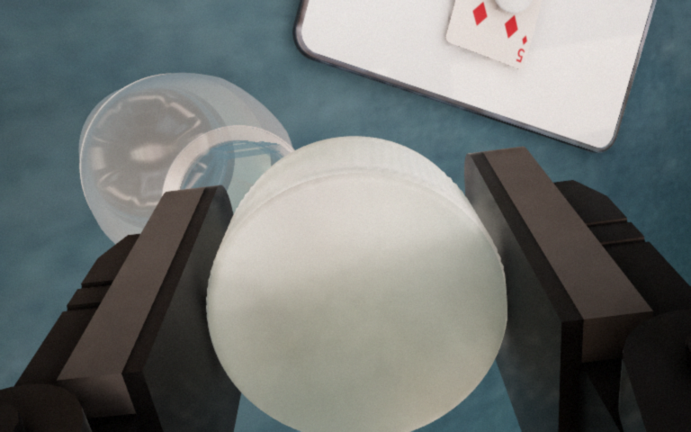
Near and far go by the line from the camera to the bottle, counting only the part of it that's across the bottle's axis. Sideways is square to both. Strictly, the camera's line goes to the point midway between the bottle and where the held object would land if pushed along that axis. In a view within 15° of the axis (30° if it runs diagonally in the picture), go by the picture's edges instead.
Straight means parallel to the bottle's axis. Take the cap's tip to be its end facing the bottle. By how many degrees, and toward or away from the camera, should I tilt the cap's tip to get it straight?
13 degrees, toward the camera.
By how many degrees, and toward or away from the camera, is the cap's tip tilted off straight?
13 degrees, away from the camera.
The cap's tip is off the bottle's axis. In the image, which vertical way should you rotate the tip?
Down
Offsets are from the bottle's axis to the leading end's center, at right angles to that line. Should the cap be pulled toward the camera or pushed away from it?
pulled
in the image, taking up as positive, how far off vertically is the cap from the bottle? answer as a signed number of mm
+1 mm
